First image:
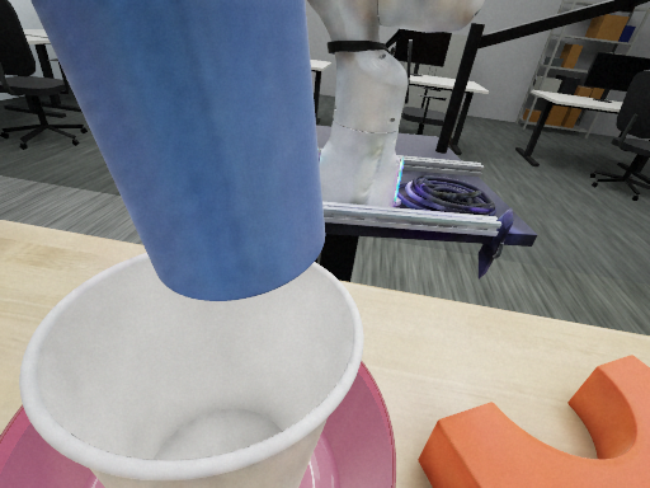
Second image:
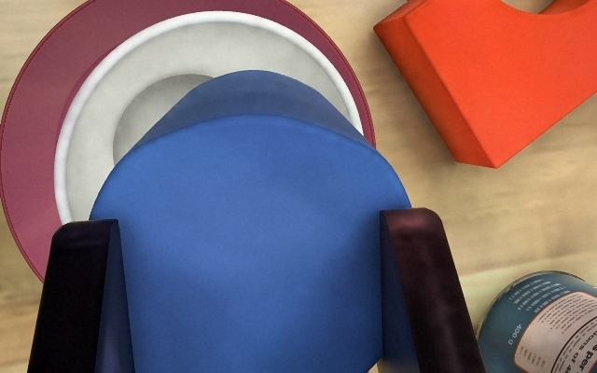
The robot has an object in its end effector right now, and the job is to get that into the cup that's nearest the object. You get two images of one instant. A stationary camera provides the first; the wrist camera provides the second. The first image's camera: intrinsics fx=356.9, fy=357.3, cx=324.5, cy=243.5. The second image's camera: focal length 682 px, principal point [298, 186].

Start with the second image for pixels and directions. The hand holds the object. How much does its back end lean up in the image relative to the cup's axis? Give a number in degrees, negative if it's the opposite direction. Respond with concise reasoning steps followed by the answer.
Leading end at [254, 154]
50 mm back along its center line: [261, 214]
If it were straight, that would be at [310, 174]
The difference has a component of 39.0 px down in the image
At about 6.42 px/mm, that's 39.0 / 6.42 = 6.1 mm
Its back end leans asin(6.1 / 50) = 7° that way, so its leading end points up in the image
Answer: -7

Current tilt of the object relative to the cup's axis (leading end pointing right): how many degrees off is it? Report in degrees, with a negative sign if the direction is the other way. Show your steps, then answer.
Leading end at [254, 154]
50 mm back along its center line: [261, 214]
If it were straight, that would be at [310, 174]
The difference has a component of 48.3 px left
At about 6.32 px/mm, that's 48.3 / 6.32 = 7.6 mm
Its back end leans asin(7.6 / 50) = 9° that way, so its leading end points right
Answer: 9

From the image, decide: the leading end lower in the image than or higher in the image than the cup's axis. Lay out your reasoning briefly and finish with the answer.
Leading end at [254, 154], cup at [217, 168]
Gap along the axis ≈ 21.8 mm
Pushed straight in, it lands at [240, 148]
Its miss has a component of 19.9 px up in the image
Scale that way ≈ 3.9 px/mm
Offset = 19.9 / 3.9 = 5.1 mm
Answer: higher
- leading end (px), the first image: [243, 243]
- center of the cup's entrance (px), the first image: [213, 316]
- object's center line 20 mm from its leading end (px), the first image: [225, 166]
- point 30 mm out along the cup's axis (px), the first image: [208, 217]
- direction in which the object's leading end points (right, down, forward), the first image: [0.05, 0.80, 0.60]
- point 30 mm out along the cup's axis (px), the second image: [234, 180]
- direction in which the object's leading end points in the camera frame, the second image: [-0.08, -0.23, 0.97]
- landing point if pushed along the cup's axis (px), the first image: [243, 310]

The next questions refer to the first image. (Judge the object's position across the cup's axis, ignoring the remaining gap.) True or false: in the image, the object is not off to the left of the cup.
True

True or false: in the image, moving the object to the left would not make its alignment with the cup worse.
True
